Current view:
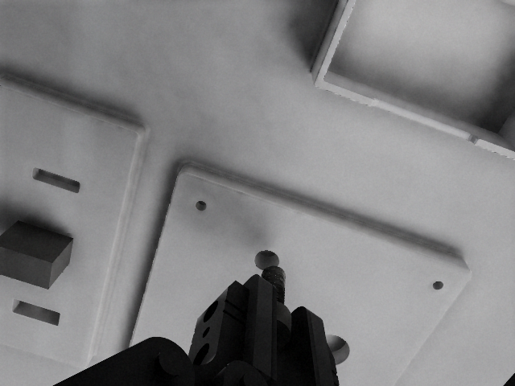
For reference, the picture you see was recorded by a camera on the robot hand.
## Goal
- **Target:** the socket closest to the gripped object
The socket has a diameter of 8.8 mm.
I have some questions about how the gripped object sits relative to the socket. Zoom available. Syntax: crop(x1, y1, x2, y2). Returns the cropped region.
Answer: crop(230, 220, 330, 320)
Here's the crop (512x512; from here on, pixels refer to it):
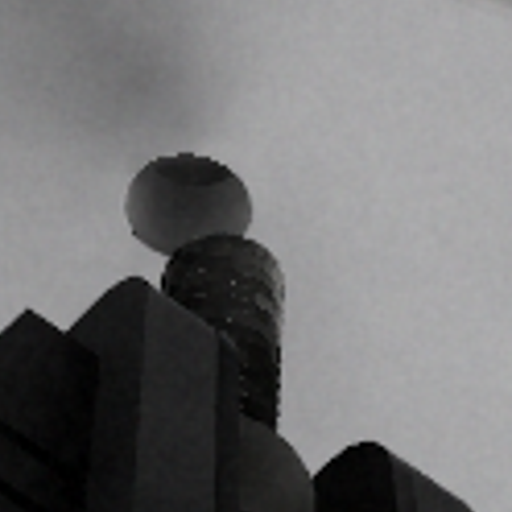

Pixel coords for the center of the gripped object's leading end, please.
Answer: (222, 281)

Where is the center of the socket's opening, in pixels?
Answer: (187, 208)

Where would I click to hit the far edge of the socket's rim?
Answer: (183, 259)

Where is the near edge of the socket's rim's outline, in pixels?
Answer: (191, 156)

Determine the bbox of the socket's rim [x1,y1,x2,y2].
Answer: [125, 156, 249, 260]

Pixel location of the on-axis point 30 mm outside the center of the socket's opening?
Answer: (158, 502)

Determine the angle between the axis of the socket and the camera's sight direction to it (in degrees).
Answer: 35

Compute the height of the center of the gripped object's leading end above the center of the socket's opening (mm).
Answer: 10

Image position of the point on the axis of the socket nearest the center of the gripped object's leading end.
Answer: (178, 296)

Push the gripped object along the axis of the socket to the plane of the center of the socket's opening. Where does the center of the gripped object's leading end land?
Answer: (228, 194)

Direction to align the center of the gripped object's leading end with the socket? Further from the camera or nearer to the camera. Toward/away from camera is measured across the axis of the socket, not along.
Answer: Further

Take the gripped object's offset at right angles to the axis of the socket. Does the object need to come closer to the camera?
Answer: No.

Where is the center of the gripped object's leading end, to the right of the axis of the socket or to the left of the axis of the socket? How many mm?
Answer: 3 mm right

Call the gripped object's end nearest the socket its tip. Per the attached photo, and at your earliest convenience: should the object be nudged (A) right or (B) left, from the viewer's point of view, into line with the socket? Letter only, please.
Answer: B

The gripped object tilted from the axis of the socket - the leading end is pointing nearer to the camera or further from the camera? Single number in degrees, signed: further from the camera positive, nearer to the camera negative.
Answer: 0

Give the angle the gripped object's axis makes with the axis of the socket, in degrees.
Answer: 0

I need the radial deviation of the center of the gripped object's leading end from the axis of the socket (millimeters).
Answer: 3
